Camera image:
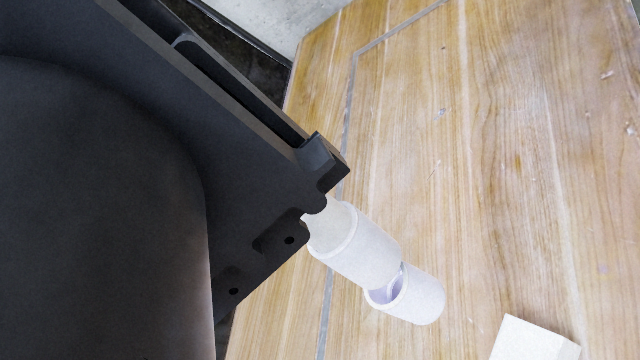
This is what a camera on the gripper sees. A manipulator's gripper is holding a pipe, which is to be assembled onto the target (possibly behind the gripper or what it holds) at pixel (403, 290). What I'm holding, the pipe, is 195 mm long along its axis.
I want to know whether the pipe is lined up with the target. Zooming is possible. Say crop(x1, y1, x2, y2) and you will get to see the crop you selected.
crop(290, 140, 510, 360)
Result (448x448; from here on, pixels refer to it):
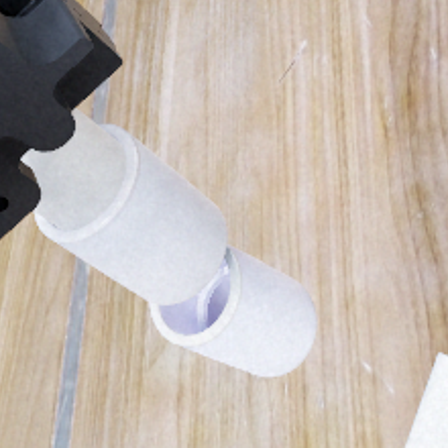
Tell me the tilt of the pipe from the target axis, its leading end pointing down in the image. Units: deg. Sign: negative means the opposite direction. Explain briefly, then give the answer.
Leading end at [177, 248]
50 mm back along its center line: [66, 168]
If it were straight, that would be at [52, 188]
The difference has a component of 23.7 px up in the image
At about 4.02 px/mm, that's 23.7 / 4.02 = 5.9 mm
Its rear end leans asin(5.9 / 50) = 7° that way, so its leading end points down in the image
=> +7
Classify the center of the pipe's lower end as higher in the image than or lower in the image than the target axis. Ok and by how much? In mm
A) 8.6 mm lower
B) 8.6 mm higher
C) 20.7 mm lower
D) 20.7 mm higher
B
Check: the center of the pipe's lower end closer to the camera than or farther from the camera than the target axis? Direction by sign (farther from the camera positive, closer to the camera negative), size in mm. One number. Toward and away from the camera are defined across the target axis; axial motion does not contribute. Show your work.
Leading end at [177, 248], target at [231, 306]
Gap along the axis ≈ 37.8 mm
Pushed straight on, it lands at [252, 285]
Its miss has a component of 11.8 px closer to the camera
Scale that way ≈ 2.65 px/mm
Offset = 11.8 / 2.65 = 4.5 mm
=> -4.5
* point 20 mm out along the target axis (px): [192, 288]
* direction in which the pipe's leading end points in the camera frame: [0.64, 0.52, 0.57]
